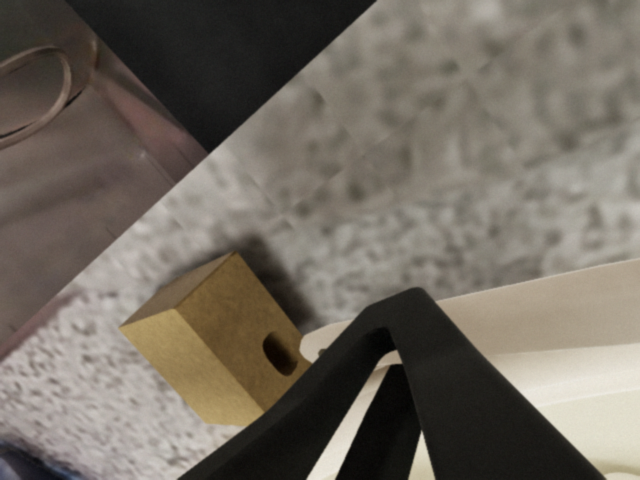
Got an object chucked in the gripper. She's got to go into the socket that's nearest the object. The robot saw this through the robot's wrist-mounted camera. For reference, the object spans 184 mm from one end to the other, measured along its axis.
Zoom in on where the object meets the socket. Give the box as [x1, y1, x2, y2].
[210, 280, 350, 420]
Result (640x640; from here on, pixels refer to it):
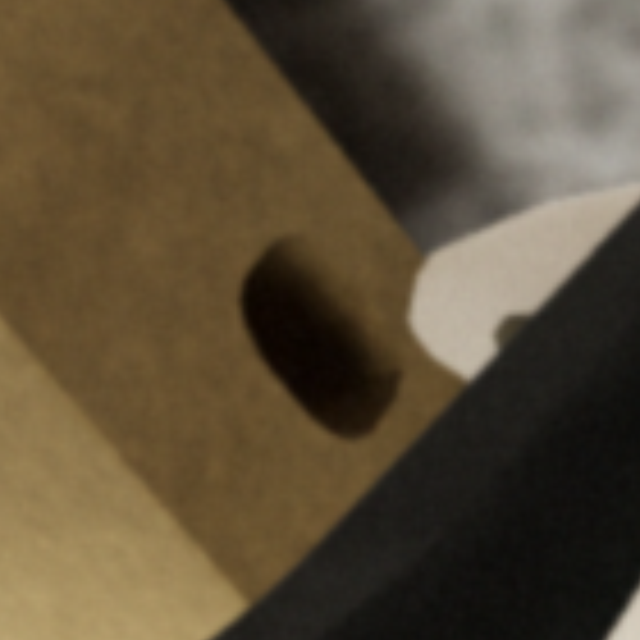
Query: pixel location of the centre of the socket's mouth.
[323, 336]
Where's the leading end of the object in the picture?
[434, 325]
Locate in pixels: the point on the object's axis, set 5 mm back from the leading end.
[492, 316]
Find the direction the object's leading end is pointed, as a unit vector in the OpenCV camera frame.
[-0.70, 0.28, 0.66]
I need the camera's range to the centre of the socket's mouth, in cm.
13.2 cm
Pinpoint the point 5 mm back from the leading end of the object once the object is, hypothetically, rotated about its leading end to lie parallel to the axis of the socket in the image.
[491, 318]
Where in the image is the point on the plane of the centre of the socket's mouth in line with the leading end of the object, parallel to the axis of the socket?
[265, 347]
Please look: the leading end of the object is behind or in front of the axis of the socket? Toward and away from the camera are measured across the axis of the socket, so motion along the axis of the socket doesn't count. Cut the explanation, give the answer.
In front
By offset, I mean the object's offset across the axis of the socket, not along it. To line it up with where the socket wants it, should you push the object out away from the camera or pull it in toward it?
Push out
